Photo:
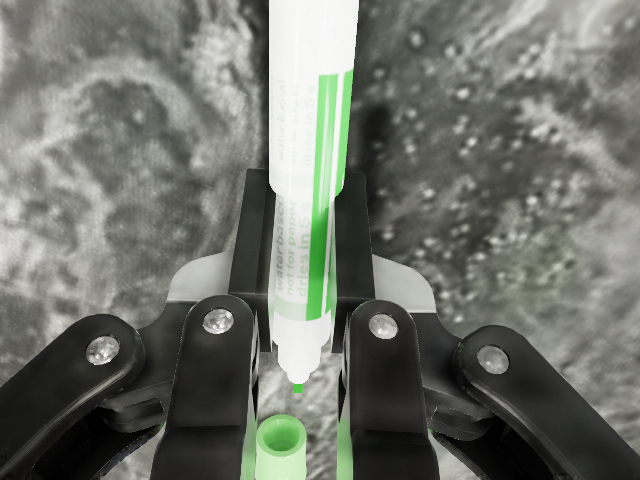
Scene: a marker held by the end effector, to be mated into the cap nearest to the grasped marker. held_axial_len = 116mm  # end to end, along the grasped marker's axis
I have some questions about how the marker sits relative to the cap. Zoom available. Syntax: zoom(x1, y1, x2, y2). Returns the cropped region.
zoom(190, 260, 410, 480)
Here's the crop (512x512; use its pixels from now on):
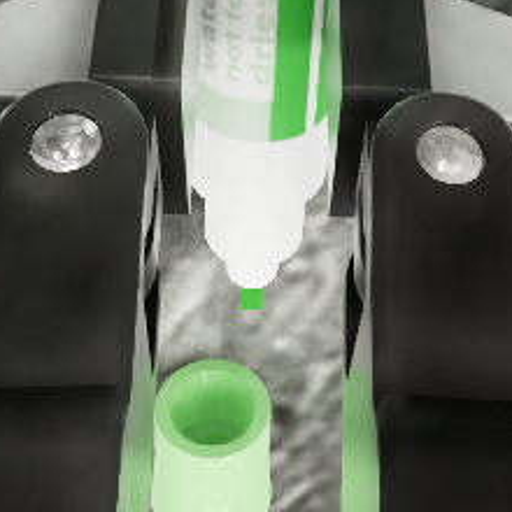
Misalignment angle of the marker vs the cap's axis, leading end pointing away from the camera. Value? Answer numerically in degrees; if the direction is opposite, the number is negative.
0
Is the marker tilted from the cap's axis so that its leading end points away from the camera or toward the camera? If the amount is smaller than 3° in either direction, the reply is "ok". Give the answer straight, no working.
ok
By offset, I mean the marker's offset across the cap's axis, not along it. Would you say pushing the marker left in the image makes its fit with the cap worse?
No
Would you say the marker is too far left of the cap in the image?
No
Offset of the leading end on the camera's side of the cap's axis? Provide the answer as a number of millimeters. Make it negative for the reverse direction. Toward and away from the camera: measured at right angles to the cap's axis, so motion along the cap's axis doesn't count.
5
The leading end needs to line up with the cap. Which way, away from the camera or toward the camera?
away
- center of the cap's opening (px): (212, 406)
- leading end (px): (250, 301)
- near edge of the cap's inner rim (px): (211, 445)
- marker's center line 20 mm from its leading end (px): (255, 190)
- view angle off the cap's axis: 36°
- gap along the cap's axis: 29 mm
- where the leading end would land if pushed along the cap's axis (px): (245, 436)
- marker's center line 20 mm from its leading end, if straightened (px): (255, 190)
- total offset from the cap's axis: 7 mm
